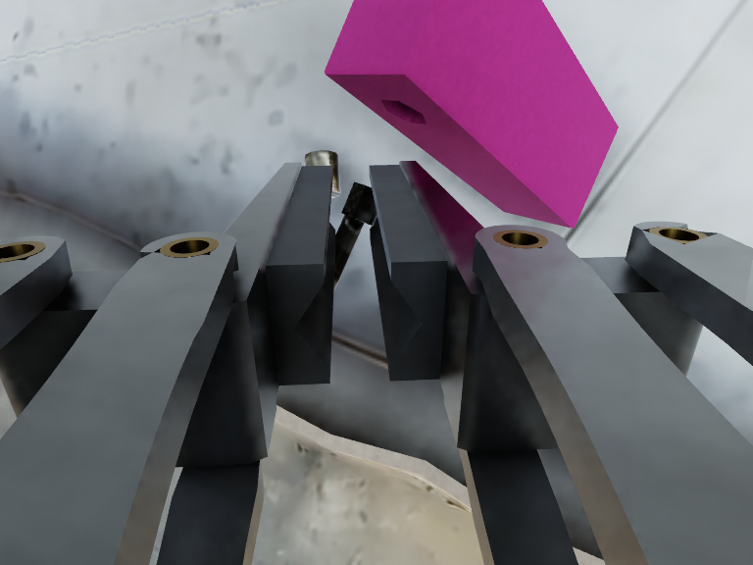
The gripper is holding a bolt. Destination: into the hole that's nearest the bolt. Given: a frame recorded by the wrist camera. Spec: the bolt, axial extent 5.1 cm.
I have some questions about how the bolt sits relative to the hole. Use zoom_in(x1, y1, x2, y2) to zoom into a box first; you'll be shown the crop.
zoom_in(130, 30, 430, 330)
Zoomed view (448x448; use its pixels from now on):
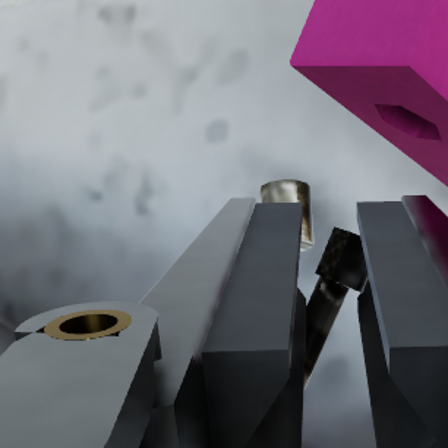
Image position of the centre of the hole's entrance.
[408, 122]
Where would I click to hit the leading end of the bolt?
[358, 236]
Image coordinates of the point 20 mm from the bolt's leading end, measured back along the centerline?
[312, 345]
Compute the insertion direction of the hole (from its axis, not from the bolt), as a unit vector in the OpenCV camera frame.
[0.39, -0.92, -0.03]
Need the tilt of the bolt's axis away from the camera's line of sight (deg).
84.6°
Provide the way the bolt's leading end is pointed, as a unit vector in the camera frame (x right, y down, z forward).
[0.40, -0.91, -0.08]
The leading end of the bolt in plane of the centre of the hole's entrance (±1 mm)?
No
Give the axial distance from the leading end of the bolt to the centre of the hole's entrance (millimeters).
20 mm
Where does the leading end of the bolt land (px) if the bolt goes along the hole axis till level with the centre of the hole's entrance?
[405, 125]
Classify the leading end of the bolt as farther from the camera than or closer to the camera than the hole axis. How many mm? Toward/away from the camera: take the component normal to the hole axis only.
Farther, 2 mm
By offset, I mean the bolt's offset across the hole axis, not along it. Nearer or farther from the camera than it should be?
farther
